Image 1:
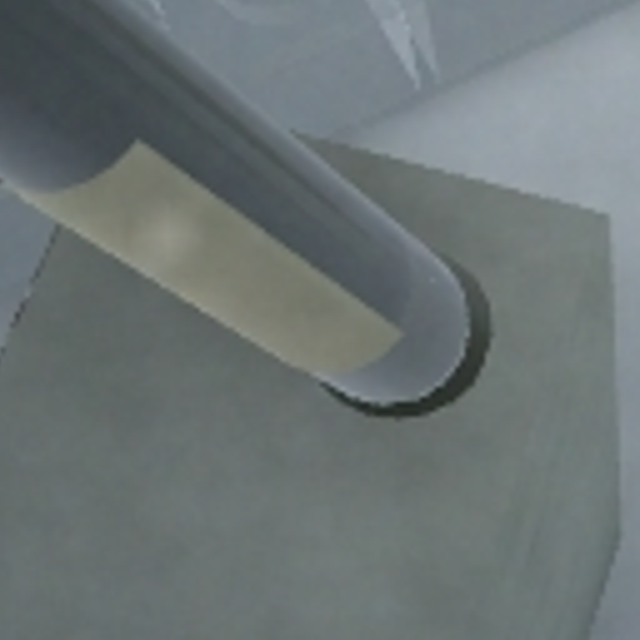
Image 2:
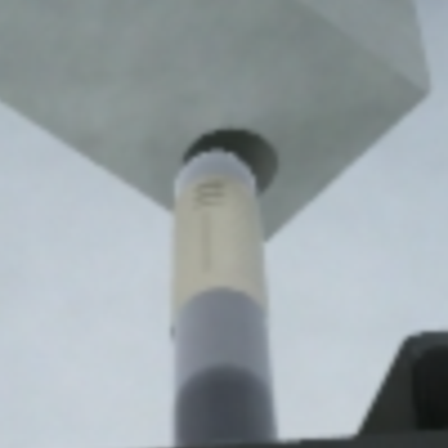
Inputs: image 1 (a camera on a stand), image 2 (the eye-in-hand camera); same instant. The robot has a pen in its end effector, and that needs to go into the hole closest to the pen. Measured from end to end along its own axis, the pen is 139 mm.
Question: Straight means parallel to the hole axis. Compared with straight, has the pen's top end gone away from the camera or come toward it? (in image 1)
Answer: Toward
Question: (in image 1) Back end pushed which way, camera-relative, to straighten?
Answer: Away from the camera.
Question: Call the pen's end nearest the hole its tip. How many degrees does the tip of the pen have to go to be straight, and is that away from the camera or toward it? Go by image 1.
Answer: 4.6°, toward the camera
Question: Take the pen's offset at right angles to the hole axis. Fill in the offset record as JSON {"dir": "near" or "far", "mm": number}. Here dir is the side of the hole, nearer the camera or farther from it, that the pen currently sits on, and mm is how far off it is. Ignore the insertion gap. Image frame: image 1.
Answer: {"dir": "near", "mm": 1.9}
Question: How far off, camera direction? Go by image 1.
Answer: 1.9 mm too close to the camera.
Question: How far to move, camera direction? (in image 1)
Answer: 1.9 mm away from the camera.
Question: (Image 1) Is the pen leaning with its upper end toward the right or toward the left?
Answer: Its upper end is leaning toward the left.
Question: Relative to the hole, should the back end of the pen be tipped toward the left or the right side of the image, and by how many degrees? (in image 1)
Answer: Toward the right side, 16.5 degrees
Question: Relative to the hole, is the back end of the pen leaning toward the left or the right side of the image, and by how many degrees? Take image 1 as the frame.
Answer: Toward the left side, 16.5 degrees
